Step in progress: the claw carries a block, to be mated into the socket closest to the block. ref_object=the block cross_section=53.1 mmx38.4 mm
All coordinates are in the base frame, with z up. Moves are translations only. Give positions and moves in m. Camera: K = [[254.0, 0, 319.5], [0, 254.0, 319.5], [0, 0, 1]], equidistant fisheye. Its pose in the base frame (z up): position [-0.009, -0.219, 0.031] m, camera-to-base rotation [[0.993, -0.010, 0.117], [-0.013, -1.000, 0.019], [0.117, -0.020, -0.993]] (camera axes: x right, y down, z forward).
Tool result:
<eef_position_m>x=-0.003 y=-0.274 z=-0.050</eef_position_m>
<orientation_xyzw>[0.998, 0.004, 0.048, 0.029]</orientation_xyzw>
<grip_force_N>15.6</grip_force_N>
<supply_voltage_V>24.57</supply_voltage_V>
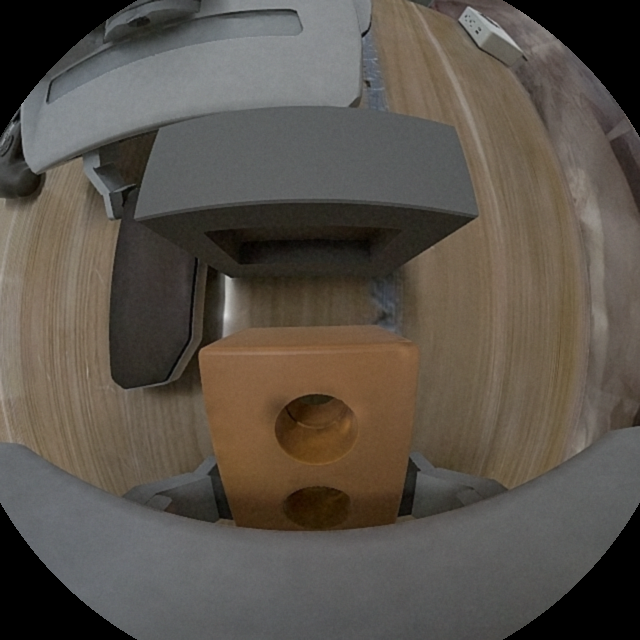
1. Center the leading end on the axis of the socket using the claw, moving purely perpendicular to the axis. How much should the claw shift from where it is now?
x=-0.001 y=0.000 z=-0.009
